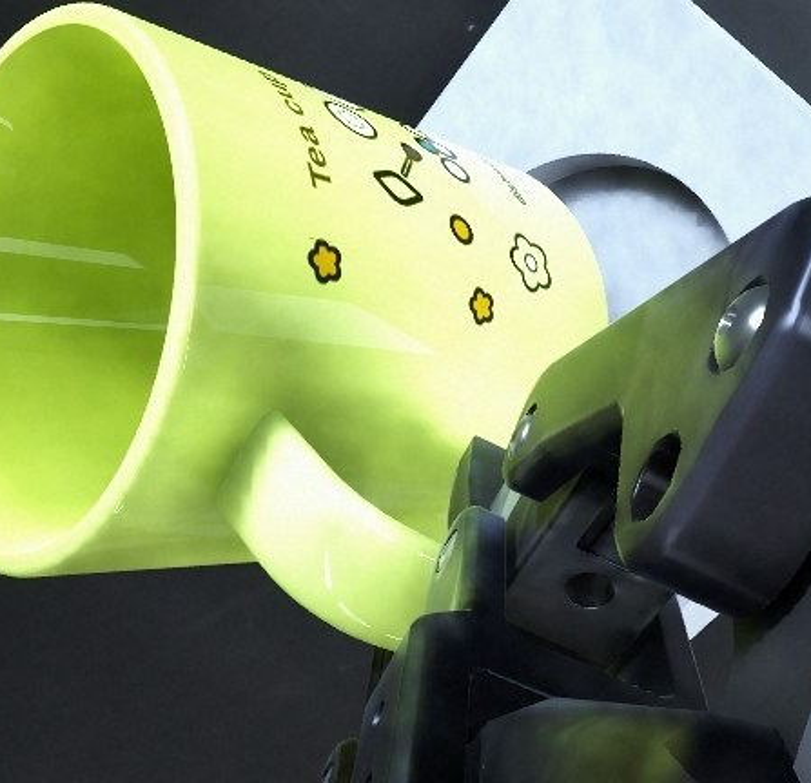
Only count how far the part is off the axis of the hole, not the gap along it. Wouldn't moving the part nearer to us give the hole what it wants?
Yes
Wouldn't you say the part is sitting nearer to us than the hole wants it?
No
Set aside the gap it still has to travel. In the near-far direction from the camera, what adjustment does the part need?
Move it nearer the camera.
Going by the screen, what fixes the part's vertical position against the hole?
Bring it higher
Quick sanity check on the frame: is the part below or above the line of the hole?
Below
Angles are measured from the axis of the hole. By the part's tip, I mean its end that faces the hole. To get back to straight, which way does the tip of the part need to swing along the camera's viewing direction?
Away from the camera
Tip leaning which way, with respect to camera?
Toward the camera.
